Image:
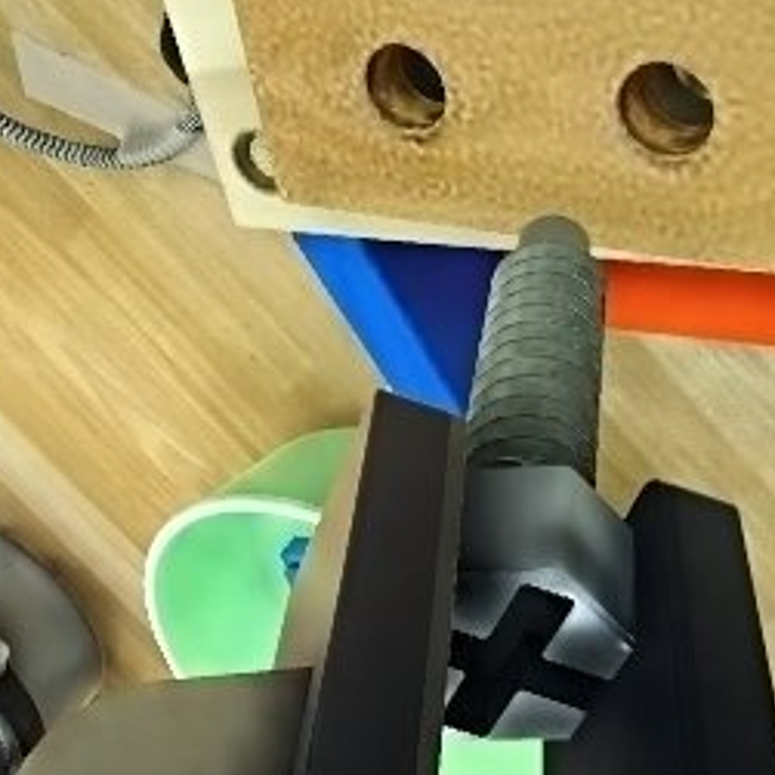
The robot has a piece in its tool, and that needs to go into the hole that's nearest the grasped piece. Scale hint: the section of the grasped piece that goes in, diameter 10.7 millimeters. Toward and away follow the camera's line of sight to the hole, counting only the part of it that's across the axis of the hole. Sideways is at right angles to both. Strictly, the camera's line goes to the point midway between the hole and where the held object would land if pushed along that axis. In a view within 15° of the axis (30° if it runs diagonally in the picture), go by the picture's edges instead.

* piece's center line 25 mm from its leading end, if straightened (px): (433, 386)
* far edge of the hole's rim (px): (637, 144)
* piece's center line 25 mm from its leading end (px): (534, 407)
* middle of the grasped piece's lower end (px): (554, 243)
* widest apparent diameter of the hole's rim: 101 px
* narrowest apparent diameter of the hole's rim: 86 px
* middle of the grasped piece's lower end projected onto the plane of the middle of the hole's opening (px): (668, 109)
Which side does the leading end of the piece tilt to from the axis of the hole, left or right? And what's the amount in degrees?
18 degrees left
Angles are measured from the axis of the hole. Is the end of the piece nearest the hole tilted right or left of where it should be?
left
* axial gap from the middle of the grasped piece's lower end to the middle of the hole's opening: 33.0 mm
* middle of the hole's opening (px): (664, 111)
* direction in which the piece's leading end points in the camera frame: [0.07, -0.57, 0.82]
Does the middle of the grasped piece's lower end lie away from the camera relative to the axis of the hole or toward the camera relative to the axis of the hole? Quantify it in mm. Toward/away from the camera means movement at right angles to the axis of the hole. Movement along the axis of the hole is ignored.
0.5 mm toward
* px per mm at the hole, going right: 8.3
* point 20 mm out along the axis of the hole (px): (600, 186)
